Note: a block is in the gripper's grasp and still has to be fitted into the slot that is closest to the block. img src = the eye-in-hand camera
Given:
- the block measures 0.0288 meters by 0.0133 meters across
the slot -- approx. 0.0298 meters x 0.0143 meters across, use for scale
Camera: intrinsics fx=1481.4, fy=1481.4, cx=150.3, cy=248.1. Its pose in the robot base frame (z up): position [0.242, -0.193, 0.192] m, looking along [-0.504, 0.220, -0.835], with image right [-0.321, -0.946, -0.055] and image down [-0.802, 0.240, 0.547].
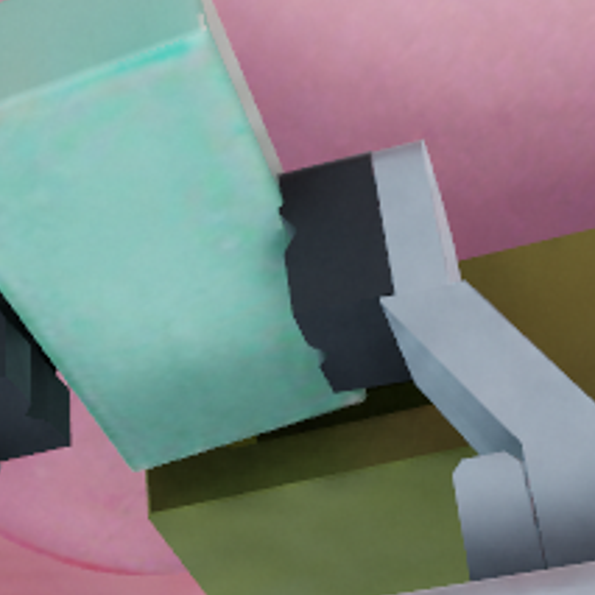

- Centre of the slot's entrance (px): (337,372)
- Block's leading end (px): (238,392)
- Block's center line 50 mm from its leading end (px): (88,123)
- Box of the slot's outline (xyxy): [216, 296, 470, 449]
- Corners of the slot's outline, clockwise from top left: (216,351), (448,296), (470,395), (226,449)
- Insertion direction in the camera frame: [0.32, 0.56, 0.76]
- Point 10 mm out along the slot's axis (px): (318,330)
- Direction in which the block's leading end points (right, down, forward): [0.32, 0.57, 0.76]
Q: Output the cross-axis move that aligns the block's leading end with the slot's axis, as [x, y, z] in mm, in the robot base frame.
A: [1.5, -10.9, -4.1]
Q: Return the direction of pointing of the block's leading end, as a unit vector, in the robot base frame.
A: [-0.94, 0.00, -0.34]
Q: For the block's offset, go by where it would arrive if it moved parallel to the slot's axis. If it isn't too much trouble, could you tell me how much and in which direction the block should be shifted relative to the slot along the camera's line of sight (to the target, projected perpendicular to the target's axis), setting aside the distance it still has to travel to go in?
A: 1.1 mm away from the camera
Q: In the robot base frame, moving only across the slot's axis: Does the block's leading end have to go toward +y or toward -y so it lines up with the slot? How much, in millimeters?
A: -y, 10.9 mm
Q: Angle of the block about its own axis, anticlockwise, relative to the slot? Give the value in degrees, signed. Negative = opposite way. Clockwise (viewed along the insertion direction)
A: 5
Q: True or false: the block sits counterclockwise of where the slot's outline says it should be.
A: True.
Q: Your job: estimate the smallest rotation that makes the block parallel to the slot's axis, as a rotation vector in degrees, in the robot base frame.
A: [0, -1, 0]
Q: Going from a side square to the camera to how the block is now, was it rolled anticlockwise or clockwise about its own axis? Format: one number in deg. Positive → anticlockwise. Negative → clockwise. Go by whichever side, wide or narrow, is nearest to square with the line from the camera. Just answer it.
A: -14
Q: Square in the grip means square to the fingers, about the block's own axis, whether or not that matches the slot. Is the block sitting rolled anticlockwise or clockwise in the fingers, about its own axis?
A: Anticlockwise
